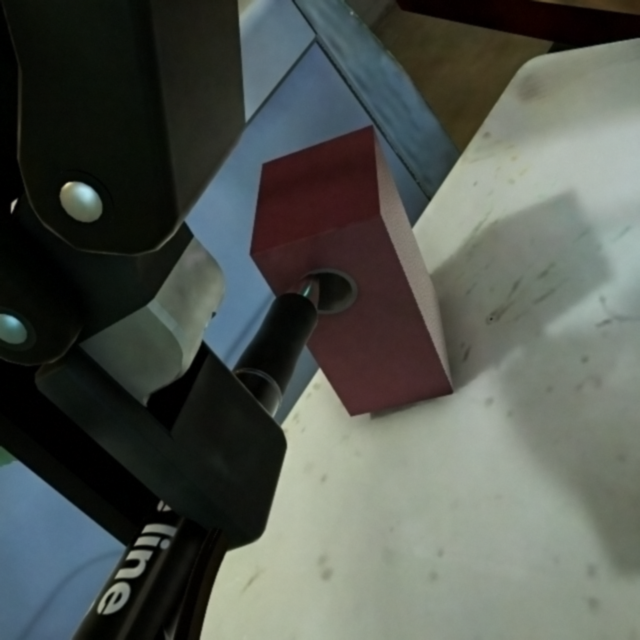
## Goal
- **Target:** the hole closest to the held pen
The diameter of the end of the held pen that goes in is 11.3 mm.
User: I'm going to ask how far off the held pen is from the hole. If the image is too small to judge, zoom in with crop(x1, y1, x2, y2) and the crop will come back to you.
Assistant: crop(220, 190, 430, 400)
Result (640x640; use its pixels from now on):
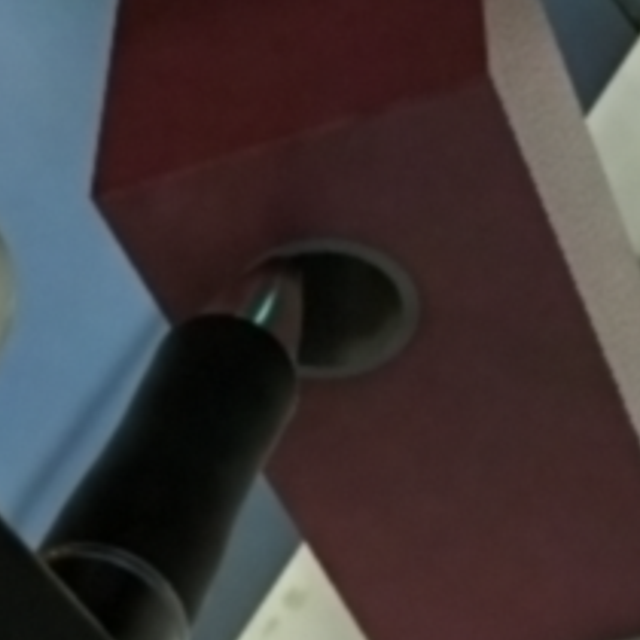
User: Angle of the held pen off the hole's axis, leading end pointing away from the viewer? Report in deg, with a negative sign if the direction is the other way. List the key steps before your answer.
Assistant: Leading end at (283, 270)
30 mm back along its center line: (191, 447)
If it were straight, that would be at (273, 546)
The difference has a component of 78.0 px toward the viewer
At about 9.16 px/mm, that's 78.0 / 9.16 = 8.5 mm
Its rear end leans asin(8.5 / 30) = 16° that way, so its leading end points away from the viewer
Answer: 16
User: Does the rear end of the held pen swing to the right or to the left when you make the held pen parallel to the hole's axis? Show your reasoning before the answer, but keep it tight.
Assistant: Leading end at (283, 270)
30 mm back along its center line: (191, 447)
If it were straight, that would be at (273, 546)
The difference has a component of 82.3 px to the left
At about 13.92 px/mm, that's 82.3 / 13.92 = 5.9 mm
Its rear end leans asin(5.9 / 30) = 11° that way, so its leading end points to the right
Answer: right
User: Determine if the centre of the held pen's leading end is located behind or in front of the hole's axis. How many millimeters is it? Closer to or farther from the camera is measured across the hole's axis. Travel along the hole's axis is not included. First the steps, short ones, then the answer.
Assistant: Leading end at (283, 270), hole at (323, 311)
Gap along the axis ≈ 0.5 mm
Pushed straight in, it lands at (283, 267)
Its miss has a component of 42.9 px toward the viewer
Scale that way ≈ 8.65 px/mm
Offset = 42.9 / 8.65 = 5.0 mm
Answer: in front, 5.0 mm
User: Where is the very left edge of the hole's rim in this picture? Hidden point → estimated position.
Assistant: (243, 309)
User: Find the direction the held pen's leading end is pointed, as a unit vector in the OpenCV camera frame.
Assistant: [0.21, -0.47, 0.86]
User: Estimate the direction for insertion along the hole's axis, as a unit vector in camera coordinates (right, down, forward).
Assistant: [0.02, -0.72, 0.70]
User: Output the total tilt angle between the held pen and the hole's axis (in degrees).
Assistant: 20°
